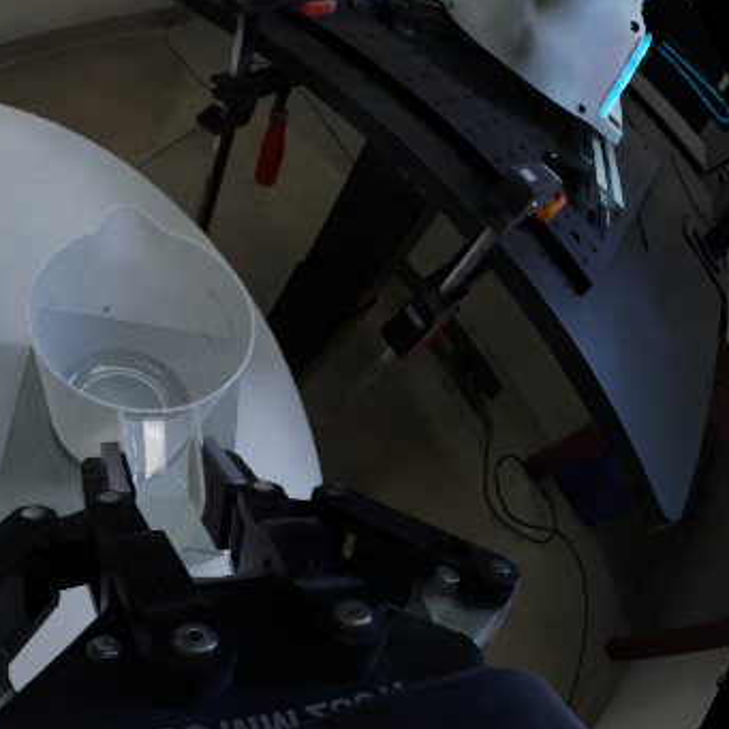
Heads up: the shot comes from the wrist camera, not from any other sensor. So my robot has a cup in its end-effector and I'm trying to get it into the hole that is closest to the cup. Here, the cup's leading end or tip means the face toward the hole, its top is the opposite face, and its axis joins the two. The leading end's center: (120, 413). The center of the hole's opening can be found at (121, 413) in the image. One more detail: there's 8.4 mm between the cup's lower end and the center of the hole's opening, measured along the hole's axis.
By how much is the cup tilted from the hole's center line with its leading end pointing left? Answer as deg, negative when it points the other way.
0
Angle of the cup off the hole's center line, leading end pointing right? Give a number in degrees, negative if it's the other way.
0
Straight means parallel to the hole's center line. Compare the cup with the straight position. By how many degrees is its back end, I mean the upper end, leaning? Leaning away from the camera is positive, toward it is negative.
+5°
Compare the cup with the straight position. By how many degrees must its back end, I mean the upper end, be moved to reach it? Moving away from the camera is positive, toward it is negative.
-5°
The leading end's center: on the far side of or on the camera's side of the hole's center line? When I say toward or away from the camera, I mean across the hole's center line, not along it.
Camera's side
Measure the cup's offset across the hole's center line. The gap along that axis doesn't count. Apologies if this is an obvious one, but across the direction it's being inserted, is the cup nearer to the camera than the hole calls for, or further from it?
nearer
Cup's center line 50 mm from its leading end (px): (132, 359)
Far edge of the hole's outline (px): (134, 349)
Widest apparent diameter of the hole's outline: 145 px
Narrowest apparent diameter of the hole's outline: 134 px
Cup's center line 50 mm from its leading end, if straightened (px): (130, 368)
